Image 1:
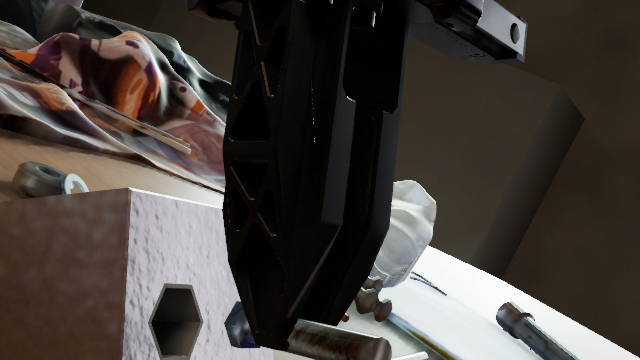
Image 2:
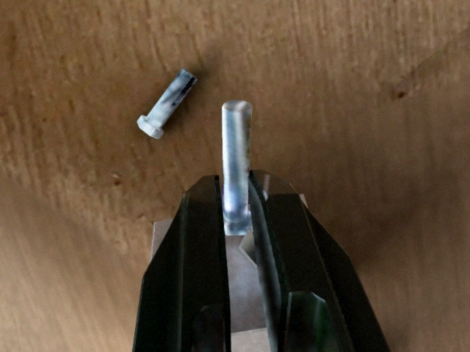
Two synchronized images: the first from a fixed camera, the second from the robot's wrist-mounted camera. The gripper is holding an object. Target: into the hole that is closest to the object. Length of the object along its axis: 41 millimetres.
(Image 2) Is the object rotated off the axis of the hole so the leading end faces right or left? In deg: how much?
Left, 13°
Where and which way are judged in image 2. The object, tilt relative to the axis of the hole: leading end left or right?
Left
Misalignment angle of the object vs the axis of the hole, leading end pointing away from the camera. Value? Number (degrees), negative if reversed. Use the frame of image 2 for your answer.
-7
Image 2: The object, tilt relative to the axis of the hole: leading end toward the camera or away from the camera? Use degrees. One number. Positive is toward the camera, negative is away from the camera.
7
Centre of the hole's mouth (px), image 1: (177, 322)
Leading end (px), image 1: (242, 323)
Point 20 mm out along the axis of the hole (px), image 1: (248, 323)
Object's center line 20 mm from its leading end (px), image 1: (304, 338)
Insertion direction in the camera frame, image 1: [-0.87, 0.09, 0.49]
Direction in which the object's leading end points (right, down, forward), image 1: [-0.73, -0.02, 0.68]
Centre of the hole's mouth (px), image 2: (266, 243)
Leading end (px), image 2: (234, 224)
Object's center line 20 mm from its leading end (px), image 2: (236, 172)
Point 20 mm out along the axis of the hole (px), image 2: (257, 204)
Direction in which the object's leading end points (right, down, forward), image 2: [-0.02, 0.82, 0.57]
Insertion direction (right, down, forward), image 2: [0.19, 0.70, 0.69]
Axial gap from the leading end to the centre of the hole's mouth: 12.4 mm
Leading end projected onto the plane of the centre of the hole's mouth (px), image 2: (241, 247)
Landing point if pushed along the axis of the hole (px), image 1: (200, 322)
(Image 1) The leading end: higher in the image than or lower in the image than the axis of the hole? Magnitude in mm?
0.0 mm
